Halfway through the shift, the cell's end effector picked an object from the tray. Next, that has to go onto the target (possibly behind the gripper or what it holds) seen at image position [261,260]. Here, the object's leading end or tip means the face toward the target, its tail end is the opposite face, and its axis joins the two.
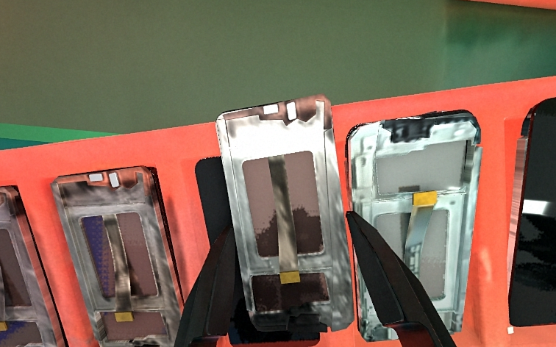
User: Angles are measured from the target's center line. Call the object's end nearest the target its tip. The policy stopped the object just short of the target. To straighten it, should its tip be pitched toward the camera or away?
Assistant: Its tip should be pitched toward the camera.
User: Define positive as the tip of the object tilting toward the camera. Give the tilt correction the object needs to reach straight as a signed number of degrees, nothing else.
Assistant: 2
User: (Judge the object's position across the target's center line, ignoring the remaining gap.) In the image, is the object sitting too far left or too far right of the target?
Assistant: Right
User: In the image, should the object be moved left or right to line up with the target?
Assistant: Left
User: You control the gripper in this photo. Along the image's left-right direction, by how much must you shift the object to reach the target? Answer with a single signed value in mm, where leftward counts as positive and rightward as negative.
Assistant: +16.0 mm
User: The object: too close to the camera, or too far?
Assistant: Too close
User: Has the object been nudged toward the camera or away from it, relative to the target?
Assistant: Toward it
